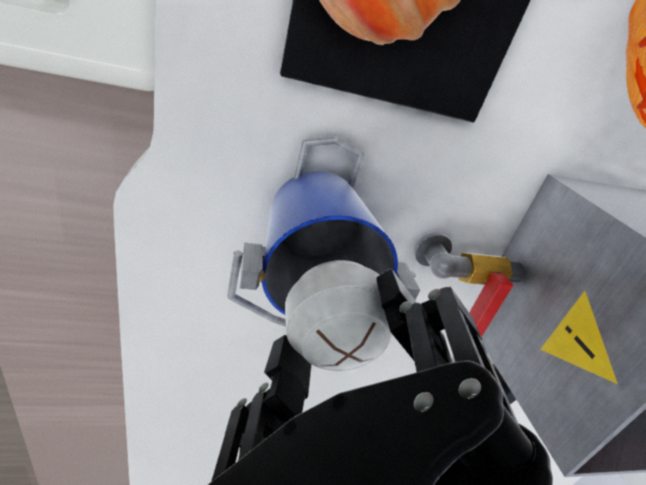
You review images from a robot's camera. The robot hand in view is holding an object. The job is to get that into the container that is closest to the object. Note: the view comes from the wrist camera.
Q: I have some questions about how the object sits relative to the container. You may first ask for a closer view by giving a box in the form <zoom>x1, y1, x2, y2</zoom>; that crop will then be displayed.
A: <zoom>190, 140, 440, 390</zoom>
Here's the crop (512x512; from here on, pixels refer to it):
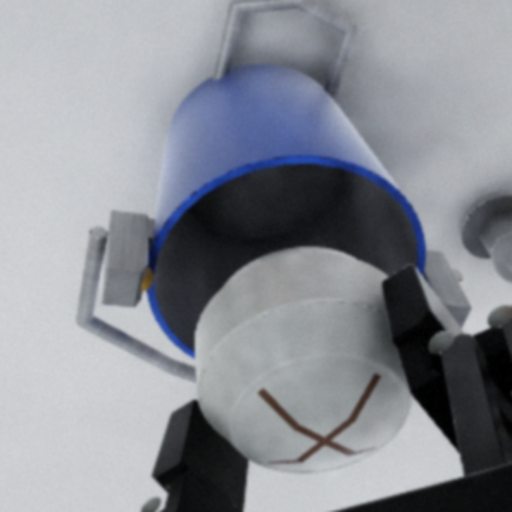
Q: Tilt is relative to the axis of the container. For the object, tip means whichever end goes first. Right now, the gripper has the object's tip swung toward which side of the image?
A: Right
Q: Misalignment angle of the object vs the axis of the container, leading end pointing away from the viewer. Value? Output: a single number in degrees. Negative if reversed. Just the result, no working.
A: -2
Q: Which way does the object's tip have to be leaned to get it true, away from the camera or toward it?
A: Away
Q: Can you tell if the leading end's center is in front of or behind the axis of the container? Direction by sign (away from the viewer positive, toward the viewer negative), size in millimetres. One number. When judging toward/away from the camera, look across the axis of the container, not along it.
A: -2.7
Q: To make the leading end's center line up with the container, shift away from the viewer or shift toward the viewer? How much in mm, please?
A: Away, 2.7 mm
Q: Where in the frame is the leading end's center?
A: (297, 310)
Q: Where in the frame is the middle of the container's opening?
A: (288, 278)
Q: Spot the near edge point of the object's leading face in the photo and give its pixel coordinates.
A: (281, 245)
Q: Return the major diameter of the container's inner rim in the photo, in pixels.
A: 268 px
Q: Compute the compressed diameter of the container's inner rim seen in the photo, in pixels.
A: 204 px
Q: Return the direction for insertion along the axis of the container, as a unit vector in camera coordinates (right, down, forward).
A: [-0.14, -0.56, 0.82]
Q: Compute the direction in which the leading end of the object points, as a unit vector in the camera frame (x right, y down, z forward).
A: [-0.12, -0.59, 0.80]
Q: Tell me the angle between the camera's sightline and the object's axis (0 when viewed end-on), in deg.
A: 44 degrees
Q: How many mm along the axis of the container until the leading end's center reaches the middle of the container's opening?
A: 14.4 mm
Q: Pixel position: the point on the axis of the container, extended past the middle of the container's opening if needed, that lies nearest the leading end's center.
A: (299, 320)
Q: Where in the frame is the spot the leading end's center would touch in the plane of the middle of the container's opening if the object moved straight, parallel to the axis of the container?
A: (287, 269)
